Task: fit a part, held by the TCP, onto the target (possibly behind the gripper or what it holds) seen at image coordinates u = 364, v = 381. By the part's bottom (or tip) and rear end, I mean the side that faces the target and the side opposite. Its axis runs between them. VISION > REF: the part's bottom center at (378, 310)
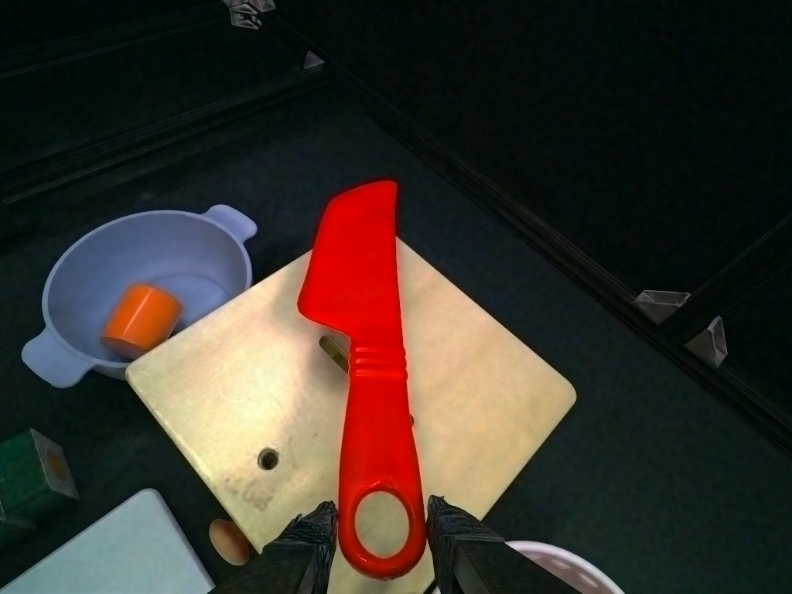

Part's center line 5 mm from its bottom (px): (379, 302)
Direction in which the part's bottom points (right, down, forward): [-0.13, 0.71, 0.70]
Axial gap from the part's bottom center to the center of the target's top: 32 mm
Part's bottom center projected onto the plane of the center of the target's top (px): (371, 345)

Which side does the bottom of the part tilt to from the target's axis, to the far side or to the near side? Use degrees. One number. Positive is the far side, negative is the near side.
-11

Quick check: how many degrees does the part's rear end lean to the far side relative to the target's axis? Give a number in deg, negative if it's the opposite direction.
11

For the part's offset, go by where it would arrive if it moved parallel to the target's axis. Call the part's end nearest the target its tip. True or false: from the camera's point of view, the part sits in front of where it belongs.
False
